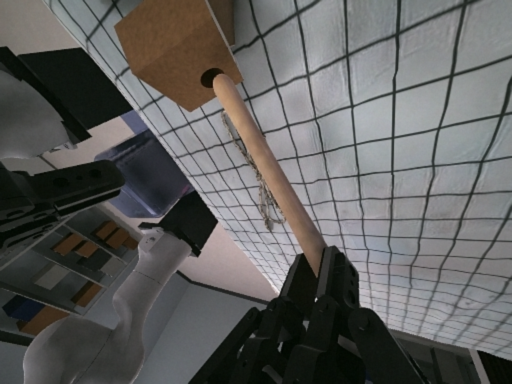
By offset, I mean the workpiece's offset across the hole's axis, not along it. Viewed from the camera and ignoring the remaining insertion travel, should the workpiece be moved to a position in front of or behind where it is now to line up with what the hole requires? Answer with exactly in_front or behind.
behind
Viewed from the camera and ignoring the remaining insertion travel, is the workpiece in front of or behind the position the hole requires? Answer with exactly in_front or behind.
in_front
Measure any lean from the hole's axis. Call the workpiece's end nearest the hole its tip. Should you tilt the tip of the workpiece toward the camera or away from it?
toward
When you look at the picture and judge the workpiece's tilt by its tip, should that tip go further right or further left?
The tip should go further right.
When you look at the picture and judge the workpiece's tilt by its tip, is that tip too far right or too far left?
The tip is too far left.
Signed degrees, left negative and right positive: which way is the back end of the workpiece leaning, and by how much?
+6°
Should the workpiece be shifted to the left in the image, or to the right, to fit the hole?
It should be shifted to the left.
